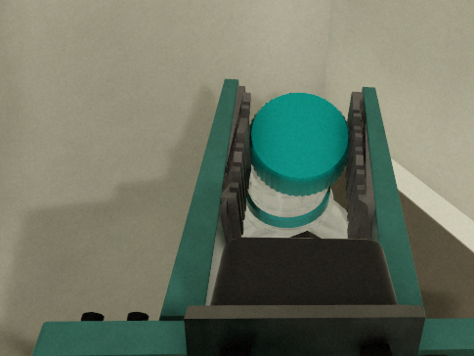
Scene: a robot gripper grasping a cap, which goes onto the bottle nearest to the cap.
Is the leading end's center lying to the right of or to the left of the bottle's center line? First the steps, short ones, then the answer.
Leading end at (299, 150), bottle at (288, 164)
Gap along the axis ≈ 6.4 mm
Pushed straight on, it lands at (299, 164)
Its miss has a component of 10.9 px to the right
Scale that way ≈ 3.0 px/mm
Offset = 10.9 / 3.0 = 3.6 mm
Answer: right
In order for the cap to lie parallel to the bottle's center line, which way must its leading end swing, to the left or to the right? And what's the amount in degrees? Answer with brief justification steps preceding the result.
Leading end at (299, 150)
10 mm back along its center line: (300, 136)
If it were straight, that would be at (299, 127)
The difference has a component of 0.4 px to the right
At about 3.25 px/mm, that's 0.4 / 3.25 = 0.1 mm
Its rear end leans asin(0.1 / 10) = 1° that way, so its leading end points to the left
Answer: right, 1°
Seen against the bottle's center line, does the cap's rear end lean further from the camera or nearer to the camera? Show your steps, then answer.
If it were straight, the cap would be seen about 45° from end-on
It's seen about 26° from end-on
Its rear end leans 45 - 26 = 19° nearer to the camera, so its leading end points further from the camera
Answer: nearer
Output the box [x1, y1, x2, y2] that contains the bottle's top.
[245, 136, 329, 196]
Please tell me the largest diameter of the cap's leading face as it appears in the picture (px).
98 px
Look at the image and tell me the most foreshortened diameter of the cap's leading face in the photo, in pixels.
88 px
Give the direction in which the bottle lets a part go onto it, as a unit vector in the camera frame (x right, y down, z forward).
[-0.10, 0.69, 0.72]
